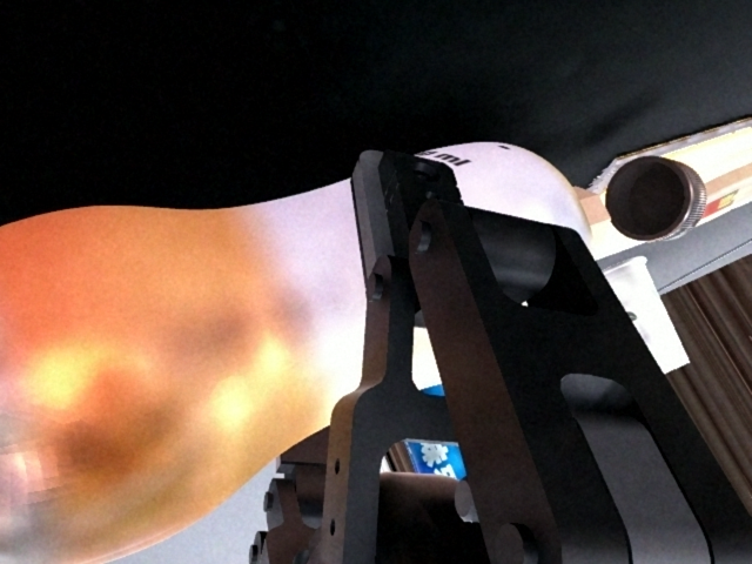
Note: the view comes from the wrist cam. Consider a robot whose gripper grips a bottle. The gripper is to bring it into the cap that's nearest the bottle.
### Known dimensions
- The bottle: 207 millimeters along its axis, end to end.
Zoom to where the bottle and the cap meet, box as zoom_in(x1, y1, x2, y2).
zoom_in(480, 110, 740, 370)
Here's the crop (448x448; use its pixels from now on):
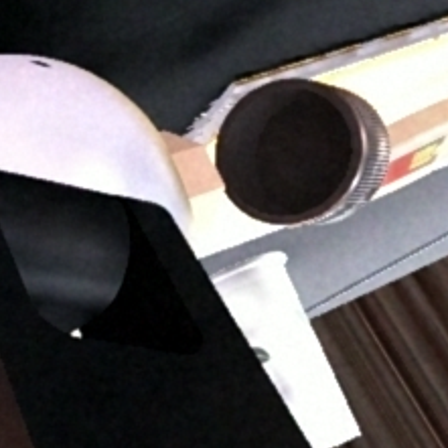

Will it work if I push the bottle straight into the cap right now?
Not yet. Tilt the bottle's rear end 12° toward the top of the picture and 4° nearer to the camera, pivoting on its leading end. Shift the bottle 10 mm toward the top of the picture and 19 mm nearer to the camera. Then slide it straight in.

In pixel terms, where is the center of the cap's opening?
(285, 152)

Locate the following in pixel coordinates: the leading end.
(170, 189)

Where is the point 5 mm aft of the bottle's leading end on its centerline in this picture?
(157, 193)

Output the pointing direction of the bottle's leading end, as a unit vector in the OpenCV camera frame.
[0.75, -0.23, 0.62]

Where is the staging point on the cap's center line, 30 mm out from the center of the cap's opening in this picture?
(223, 144)

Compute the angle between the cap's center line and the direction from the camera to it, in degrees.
21°

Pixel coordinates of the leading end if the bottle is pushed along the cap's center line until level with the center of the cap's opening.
(194, 190)

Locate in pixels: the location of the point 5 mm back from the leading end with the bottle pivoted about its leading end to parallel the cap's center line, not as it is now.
(159, 188)

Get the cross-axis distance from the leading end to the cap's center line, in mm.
21 mm
